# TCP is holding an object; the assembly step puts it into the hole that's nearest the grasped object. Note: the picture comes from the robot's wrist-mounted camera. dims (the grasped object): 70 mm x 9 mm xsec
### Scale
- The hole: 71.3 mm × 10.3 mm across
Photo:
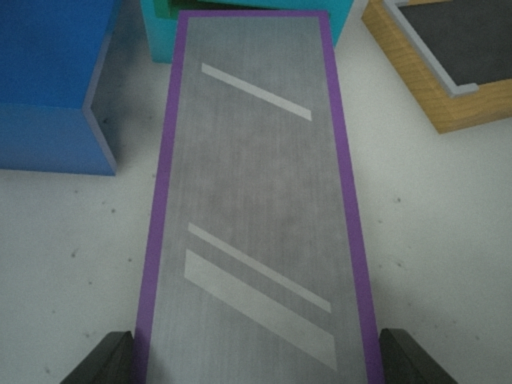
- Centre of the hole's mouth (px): [243, 15]
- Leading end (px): [253, 18]
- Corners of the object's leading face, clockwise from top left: [178, 9], [327, 9], [324, 26], [182, 26]
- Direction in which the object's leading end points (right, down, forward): [-0.01, -0.90, 0.43]
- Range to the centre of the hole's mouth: 18.2 cm
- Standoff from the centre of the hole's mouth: 2 mm
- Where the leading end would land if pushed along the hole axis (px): [253, 15]
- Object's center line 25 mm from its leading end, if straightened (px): [253, 55]
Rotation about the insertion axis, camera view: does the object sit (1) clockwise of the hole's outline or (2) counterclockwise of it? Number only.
2
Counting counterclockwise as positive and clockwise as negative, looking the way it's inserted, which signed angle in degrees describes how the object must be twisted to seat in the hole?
-7°
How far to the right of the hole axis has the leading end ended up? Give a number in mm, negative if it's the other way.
5
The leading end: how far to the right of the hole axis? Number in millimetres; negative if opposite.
5
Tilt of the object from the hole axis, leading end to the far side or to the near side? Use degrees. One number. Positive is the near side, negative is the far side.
1
